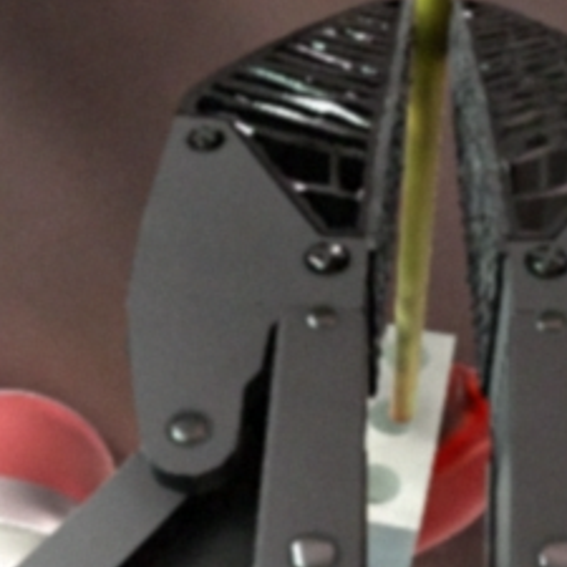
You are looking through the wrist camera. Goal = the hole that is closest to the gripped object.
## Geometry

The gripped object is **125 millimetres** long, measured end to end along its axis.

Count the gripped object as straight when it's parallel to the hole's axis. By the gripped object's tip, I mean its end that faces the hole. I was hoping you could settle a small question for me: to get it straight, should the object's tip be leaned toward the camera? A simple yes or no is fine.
Yes
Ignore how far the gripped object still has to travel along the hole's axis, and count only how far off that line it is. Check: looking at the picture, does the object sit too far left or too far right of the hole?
Too far right
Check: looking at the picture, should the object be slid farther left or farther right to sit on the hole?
Farther left
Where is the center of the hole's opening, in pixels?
x=392, y=416
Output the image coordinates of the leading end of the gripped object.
x=402, y=414
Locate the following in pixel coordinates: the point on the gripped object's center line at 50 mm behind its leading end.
x=414, y=274
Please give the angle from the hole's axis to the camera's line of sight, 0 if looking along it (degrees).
37°
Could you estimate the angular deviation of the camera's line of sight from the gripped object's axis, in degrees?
36°
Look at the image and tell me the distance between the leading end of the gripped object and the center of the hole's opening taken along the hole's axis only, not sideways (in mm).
1.7 mm
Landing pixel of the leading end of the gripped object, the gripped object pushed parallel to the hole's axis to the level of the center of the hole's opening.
x=401, y=418
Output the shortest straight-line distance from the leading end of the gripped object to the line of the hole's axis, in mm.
2.3 mm
